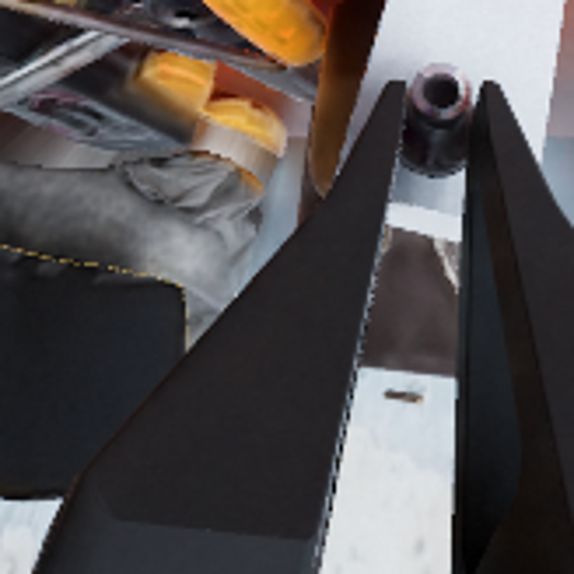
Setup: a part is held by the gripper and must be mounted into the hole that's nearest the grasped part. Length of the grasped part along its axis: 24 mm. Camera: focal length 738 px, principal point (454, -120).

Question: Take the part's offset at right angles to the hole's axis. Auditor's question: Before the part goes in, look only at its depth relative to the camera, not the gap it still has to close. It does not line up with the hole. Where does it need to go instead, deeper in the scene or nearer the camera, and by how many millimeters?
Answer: Deeper in the scene, 1.8 mm
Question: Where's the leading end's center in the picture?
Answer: (433, 135)
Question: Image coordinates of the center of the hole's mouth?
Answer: (433, 130)
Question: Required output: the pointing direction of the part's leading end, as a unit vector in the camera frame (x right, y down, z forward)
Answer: [-0.10, 0.58, 0.81]
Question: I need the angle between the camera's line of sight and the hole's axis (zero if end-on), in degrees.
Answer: 16
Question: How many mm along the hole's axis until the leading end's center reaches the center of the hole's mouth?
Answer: 3.2 mm
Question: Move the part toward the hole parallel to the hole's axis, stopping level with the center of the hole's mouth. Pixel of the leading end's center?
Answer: (432, 139)
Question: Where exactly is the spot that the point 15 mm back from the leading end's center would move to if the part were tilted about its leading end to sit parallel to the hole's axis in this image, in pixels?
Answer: (440, 112)
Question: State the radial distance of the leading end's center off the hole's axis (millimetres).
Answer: 1.8
